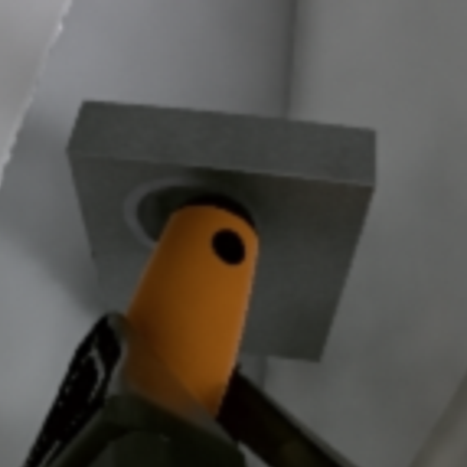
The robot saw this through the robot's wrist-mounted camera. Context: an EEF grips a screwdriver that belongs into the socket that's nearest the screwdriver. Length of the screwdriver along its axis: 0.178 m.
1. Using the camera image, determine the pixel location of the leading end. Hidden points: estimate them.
[219, 215]

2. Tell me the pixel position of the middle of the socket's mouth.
[191, 220]

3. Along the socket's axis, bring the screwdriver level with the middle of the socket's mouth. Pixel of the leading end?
[220, 210]

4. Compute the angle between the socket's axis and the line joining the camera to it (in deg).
56

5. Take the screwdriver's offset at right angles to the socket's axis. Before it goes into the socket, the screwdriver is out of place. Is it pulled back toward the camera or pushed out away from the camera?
Pulled back

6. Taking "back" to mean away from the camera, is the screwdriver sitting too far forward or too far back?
too far forward

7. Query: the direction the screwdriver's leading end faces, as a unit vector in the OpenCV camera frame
[0.26, -0.79, 0.56]

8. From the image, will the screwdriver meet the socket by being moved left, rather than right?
Yes

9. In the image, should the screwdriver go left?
Yes

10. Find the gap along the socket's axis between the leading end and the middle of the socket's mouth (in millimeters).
1.6

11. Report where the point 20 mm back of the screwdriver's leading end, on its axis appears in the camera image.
[197, 281]

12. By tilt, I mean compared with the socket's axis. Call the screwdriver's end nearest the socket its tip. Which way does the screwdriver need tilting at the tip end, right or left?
Left

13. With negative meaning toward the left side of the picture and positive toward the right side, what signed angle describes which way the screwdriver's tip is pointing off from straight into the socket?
+7°
